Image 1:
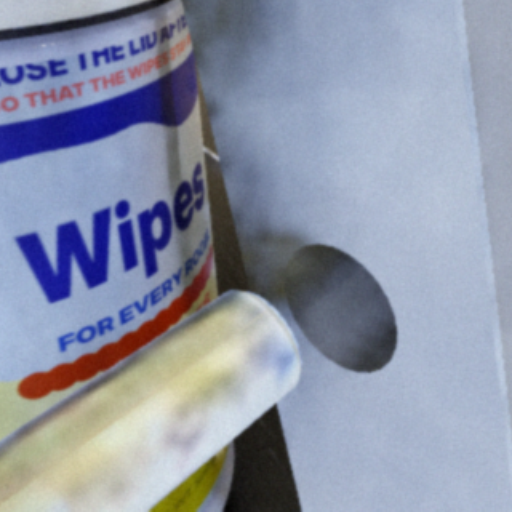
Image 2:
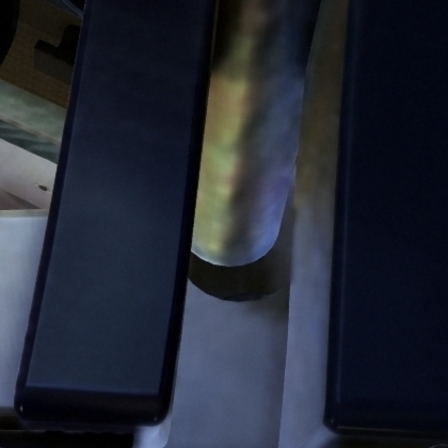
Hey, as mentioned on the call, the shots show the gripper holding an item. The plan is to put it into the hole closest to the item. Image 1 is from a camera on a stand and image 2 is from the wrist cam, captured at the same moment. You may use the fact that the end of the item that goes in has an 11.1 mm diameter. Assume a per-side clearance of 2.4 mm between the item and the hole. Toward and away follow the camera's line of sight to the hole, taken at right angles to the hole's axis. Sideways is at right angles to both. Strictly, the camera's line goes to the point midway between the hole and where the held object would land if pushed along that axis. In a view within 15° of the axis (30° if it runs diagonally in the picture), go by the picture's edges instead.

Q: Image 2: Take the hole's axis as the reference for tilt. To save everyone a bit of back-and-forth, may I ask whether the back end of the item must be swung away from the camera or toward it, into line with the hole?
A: Toward
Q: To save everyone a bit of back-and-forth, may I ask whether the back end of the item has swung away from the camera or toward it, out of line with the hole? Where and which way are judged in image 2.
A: Away
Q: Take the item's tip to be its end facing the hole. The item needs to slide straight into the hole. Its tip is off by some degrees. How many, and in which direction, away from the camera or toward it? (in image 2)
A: 2 degrees, toward the camera.
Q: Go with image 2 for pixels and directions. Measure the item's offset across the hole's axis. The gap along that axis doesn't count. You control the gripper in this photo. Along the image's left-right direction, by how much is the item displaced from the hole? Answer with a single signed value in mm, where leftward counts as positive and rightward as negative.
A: +1.4 mm
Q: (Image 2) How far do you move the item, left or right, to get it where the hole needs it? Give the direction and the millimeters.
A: 1.4 mm right
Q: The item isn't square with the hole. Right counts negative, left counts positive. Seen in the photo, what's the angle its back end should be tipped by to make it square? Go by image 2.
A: 7°
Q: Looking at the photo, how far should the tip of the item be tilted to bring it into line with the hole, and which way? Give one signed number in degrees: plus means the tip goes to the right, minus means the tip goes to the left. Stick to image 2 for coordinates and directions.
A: 7°
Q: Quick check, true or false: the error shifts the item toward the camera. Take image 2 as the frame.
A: True
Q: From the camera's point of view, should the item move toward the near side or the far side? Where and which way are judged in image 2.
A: Toward the far side.
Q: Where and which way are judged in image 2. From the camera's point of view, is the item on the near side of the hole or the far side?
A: The near side.
